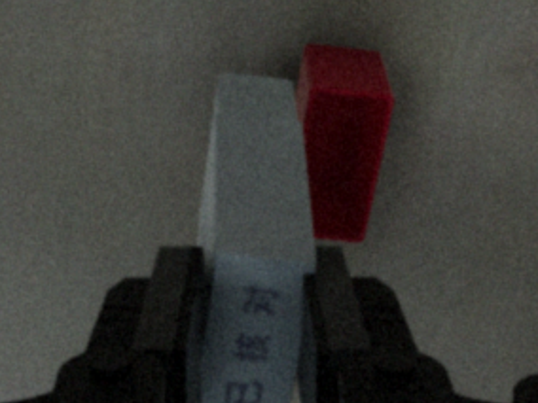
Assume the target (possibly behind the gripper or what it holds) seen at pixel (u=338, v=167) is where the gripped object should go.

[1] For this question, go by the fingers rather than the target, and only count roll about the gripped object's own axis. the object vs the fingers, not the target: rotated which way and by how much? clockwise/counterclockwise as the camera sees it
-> clockwise, 8°
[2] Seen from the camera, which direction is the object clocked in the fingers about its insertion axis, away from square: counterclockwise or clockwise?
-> clockwise
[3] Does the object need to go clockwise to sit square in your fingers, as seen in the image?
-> No
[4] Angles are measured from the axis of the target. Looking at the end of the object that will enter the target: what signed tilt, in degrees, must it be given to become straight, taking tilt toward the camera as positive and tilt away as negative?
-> 2°
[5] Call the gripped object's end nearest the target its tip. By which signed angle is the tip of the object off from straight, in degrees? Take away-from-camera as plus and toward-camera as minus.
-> +2°
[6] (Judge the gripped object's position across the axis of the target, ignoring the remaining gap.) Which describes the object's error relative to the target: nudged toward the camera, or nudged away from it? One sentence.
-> It's nudged toward the camera.
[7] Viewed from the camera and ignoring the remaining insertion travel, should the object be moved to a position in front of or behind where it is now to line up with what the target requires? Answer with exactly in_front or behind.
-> behind
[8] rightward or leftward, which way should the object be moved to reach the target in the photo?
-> rightward
